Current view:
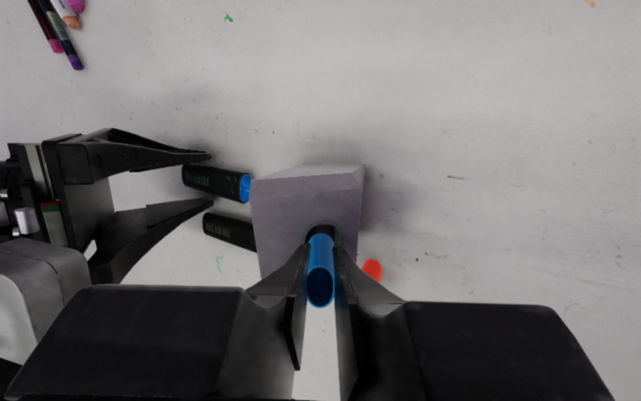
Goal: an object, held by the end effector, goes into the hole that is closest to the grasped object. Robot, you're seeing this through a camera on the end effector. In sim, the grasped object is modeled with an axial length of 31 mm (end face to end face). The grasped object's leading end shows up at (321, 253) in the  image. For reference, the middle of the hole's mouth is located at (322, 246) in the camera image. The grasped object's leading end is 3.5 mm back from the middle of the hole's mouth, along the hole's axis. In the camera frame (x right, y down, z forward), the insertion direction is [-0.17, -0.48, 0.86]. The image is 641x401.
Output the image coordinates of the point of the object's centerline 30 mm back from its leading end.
(319, 286)
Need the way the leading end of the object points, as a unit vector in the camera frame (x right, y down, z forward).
[0.02, -0.38, 0.93]
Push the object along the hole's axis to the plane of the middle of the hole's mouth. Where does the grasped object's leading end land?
(320, 249)
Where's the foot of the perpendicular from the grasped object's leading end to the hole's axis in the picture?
(323, 250)
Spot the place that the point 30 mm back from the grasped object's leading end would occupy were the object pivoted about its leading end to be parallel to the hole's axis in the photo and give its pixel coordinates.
(331, 291)
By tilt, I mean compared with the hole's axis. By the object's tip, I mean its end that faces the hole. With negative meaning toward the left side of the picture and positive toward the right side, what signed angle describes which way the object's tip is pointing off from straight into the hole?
+9°
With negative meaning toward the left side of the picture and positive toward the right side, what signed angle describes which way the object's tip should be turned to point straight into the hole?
-9°
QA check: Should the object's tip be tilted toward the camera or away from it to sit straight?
The tip should be tilted 9° toward the camera.
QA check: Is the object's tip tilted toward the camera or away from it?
The tip is tilted 9° away from the camera.
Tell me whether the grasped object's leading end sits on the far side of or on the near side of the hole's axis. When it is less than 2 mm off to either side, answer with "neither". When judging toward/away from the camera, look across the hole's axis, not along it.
neither
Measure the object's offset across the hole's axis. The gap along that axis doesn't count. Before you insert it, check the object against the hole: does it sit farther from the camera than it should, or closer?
Farther
